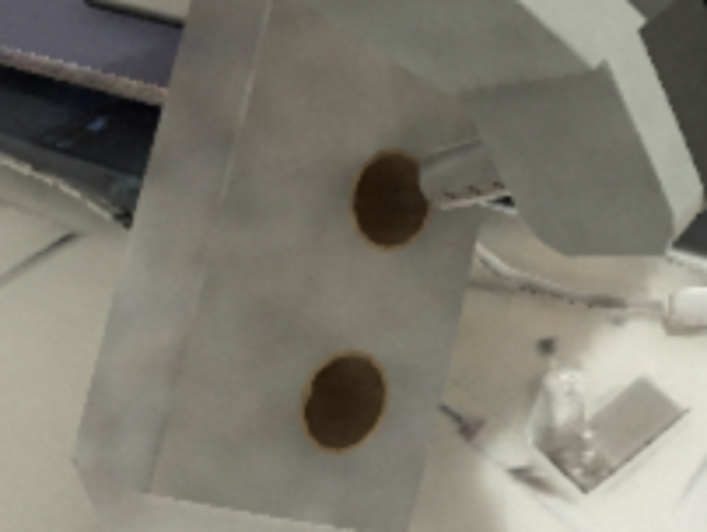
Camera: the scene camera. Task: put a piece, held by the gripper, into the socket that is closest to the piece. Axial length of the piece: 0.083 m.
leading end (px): (439, 180)
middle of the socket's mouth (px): (392, 200)
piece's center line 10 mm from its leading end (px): (487, 167)
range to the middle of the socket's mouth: 15.1 cm
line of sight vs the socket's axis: 38°
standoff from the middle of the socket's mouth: 9.3 mm
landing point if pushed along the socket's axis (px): (394, 182)
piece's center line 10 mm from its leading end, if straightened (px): (492, 177)

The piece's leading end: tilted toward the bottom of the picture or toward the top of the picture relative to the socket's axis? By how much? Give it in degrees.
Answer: down, 7°

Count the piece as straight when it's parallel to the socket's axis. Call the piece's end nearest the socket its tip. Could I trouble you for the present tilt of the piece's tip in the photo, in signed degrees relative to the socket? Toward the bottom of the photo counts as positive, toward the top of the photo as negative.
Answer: +7°

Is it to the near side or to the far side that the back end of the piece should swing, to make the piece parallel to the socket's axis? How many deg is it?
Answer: far side, 4°

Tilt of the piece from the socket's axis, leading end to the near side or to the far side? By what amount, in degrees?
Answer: far side, 4°
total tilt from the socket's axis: 8°
